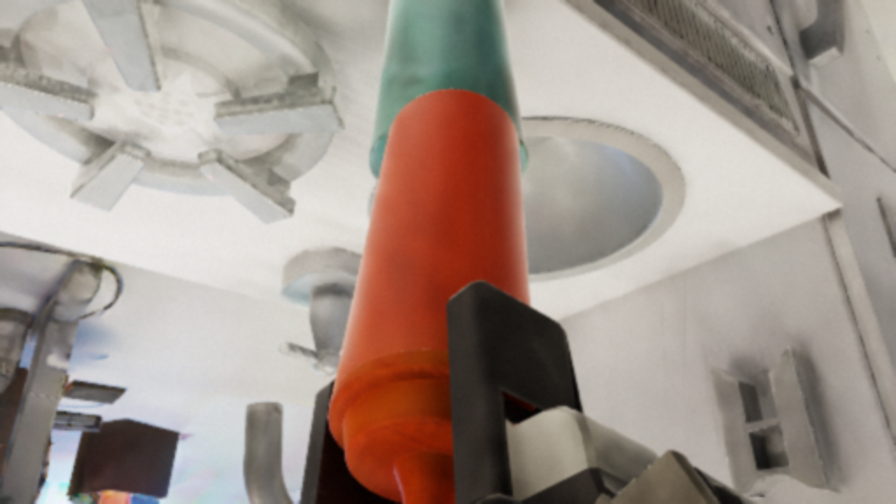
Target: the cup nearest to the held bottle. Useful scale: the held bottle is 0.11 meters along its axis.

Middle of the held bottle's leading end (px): (453, 146)
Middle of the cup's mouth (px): (448, 166)
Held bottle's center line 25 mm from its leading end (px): (448, 206)
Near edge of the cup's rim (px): (447, 117)
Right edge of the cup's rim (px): (525, 165)
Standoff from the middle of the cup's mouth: 9.5 mm
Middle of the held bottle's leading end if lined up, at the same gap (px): (449, 193)
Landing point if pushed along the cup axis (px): (452, 117)
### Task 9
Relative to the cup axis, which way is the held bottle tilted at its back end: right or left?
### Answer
Left
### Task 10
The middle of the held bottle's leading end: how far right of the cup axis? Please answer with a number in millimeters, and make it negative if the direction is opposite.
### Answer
+1.3
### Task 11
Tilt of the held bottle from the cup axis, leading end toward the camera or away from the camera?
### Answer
Away
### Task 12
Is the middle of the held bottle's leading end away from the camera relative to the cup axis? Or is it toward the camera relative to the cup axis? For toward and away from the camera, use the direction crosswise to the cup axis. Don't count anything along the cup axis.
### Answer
Toward
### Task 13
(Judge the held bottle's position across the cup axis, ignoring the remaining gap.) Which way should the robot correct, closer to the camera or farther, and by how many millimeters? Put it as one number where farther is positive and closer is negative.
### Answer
+22.3 mm
